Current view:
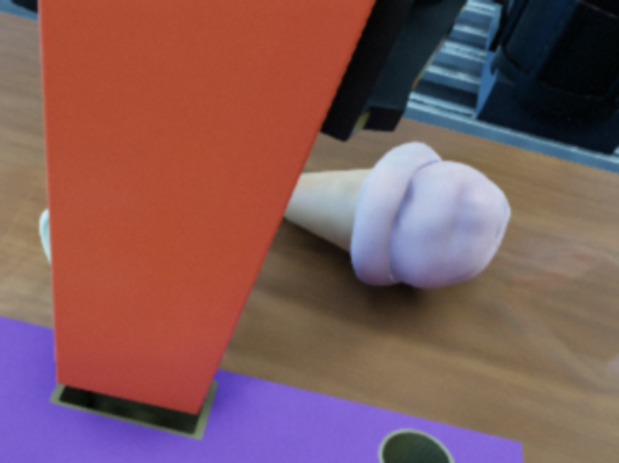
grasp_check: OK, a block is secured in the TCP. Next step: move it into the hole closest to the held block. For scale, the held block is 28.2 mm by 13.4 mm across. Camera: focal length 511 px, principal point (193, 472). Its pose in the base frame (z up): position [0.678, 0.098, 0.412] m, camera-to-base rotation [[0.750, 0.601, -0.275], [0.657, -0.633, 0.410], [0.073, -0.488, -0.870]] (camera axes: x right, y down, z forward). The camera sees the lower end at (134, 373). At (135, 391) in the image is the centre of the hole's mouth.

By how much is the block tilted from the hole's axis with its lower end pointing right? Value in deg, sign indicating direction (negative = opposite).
-8
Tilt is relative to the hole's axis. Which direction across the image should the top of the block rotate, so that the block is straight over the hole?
Left
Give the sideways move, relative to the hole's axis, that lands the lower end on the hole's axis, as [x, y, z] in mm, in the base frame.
[0.4, -0.2, 0.0]
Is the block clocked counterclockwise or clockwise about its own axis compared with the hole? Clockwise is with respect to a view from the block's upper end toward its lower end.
counterclockwise
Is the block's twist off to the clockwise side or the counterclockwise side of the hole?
counterclockwise
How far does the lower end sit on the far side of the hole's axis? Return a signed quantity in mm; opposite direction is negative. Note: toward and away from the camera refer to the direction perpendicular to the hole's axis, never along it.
0
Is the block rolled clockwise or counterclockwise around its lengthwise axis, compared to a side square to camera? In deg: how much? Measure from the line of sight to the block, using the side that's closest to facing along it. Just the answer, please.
clockwise, 1 deg
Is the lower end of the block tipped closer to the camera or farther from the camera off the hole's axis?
farther
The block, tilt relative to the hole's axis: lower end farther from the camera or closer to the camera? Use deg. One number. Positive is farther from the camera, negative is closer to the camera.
5
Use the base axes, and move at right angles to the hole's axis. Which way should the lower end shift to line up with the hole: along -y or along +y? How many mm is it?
0 mm
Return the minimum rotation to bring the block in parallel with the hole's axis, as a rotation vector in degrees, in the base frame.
[2, -9, 0]
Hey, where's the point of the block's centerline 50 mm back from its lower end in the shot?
(181, 118)
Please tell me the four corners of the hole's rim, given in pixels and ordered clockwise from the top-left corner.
(81, 351), (209, 382), (193, 435), (57, 400)
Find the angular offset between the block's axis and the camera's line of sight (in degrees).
36 deg
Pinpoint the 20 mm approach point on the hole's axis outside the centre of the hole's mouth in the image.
(132, 320)
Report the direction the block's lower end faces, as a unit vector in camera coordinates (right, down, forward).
[-0.21, 0.41, 0.89]
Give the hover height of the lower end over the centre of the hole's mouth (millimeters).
5 mm
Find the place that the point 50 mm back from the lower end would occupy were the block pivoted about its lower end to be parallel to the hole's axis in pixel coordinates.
(121, 90)
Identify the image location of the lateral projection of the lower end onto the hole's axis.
(134, 374)
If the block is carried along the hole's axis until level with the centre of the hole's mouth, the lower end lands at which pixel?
(134, 390)
